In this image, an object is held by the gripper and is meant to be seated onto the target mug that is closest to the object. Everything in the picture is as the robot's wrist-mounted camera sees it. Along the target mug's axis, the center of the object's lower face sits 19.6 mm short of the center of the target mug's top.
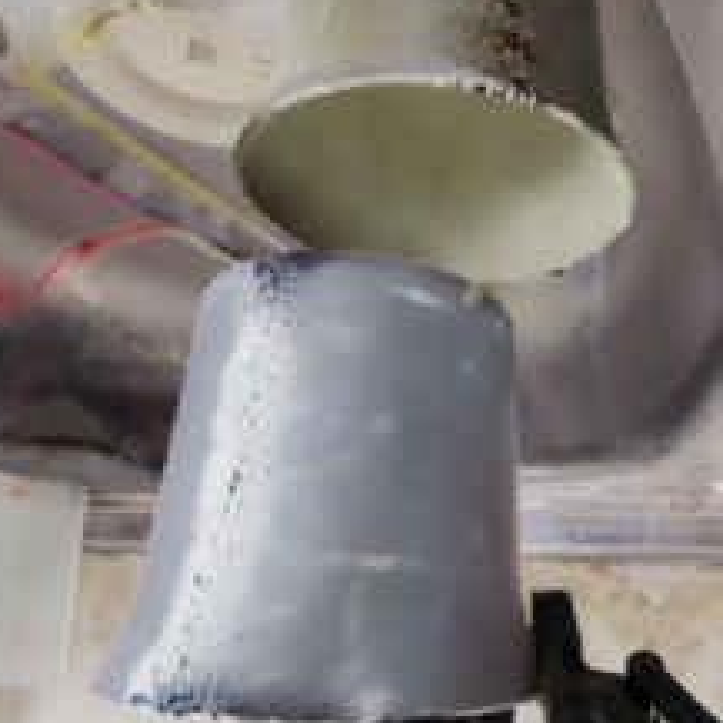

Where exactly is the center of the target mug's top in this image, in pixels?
[438, 205]

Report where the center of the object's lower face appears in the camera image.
[366, 298]

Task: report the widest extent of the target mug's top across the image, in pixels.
404

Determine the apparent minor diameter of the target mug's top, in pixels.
201

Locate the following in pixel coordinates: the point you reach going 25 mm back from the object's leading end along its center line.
[357, 403]

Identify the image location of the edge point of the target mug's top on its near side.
[458, 79]

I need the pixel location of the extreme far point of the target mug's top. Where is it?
[426, 282]

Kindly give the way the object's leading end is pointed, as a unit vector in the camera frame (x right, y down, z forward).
[0.03, -0.98, 0.21]

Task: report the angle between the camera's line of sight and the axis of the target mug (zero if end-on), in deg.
61

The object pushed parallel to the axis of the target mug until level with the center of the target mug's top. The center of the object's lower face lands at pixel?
[372, 221]

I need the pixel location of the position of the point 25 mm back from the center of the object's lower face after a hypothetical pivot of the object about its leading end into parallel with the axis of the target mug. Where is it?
[357, 402]

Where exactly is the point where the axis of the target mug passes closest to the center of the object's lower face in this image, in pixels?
[434, 286]

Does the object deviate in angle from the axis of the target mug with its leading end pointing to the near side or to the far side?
near side

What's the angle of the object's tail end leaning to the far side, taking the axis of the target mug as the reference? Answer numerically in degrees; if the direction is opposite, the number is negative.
+2

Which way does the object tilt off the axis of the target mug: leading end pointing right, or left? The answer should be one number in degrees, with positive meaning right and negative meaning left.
0

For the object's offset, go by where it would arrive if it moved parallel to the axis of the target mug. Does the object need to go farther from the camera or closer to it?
Closer to the camera, by 11.2 mm.

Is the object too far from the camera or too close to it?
Too far from the camera, by 11.2 mm.

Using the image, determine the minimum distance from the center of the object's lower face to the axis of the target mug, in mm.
18.7
